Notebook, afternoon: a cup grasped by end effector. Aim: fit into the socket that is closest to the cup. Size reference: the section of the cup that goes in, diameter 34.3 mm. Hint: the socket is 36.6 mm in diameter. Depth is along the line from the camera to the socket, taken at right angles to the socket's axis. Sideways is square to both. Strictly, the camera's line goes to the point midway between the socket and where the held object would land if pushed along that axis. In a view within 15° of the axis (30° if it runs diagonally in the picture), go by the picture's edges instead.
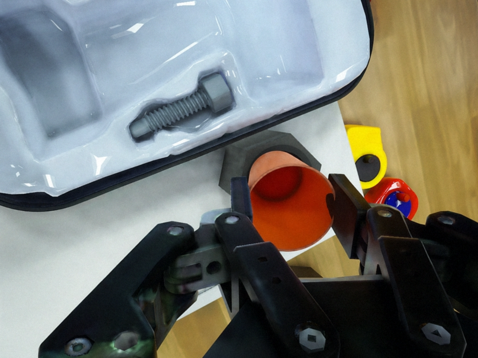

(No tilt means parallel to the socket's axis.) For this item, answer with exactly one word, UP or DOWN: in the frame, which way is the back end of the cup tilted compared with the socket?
DOWN
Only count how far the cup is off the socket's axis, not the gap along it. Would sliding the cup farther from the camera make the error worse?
No
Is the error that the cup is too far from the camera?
No
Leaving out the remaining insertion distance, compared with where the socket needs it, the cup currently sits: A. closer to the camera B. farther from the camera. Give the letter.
A
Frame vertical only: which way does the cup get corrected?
Toward the bottom
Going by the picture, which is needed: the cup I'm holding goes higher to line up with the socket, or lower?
lower
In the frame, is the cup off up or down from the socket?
up
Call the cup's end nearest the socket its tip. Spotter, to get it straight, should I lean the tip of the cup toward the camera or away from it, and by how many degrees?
Toward the camera, 12°
